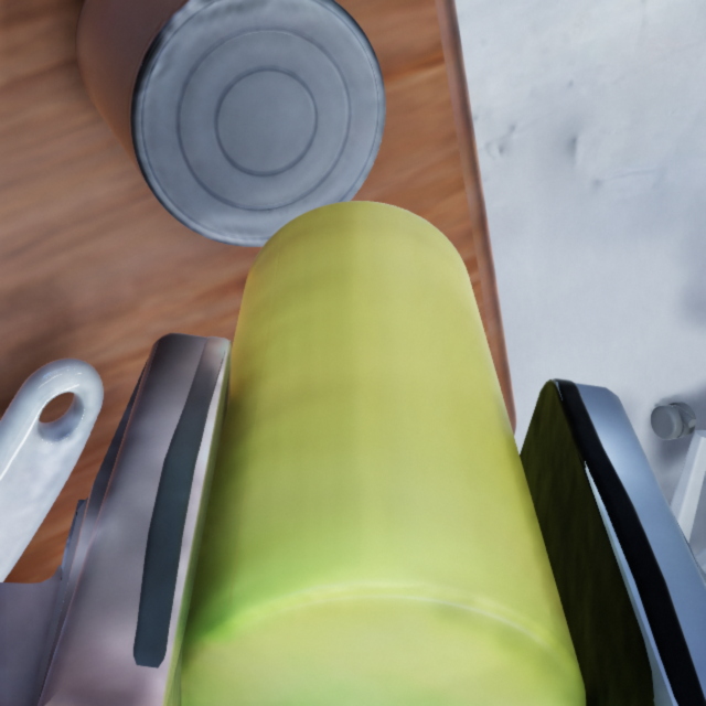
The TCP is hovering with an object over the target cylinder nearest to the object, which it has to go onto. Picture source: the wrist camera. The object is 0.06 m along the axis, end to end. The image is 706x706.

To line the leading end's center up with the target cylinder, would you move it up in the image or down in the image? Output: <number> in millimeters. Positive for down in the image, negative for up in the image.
-13.1

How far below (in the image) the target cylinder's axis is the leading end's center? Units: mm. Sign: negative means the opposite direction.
13.1

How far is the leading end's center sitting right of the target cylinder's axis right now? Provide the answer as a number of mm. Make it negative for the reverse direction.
-2.0

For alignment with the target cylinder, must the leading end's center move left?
no

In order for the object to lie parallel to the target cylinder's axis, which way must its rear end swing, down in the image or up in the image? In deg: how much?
1° up

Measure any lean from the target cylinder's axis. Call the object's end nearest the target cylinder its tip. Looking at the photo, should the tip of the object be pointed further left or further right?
It should be pointed further left.

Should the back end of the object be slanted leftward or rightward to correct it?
It should be slanted rightward.

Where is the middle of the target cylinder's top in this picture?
(266, 123)

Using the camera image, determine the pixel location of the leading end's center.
(357, 305)

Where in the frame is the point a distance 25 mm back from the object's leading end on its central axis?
(361, 422)

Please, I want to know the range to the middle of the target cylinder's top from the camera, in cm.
13.9 cm

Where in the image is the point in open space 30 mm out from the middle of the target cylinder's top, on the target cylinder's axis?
(339, 181)

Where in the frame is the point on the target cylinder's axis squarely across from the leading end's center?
(373, 208)

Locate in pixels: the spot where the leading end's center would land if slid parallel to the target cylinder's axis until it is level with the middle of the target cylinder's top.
(259, 202)

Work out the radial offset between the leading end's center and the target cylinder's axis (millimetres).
13.2
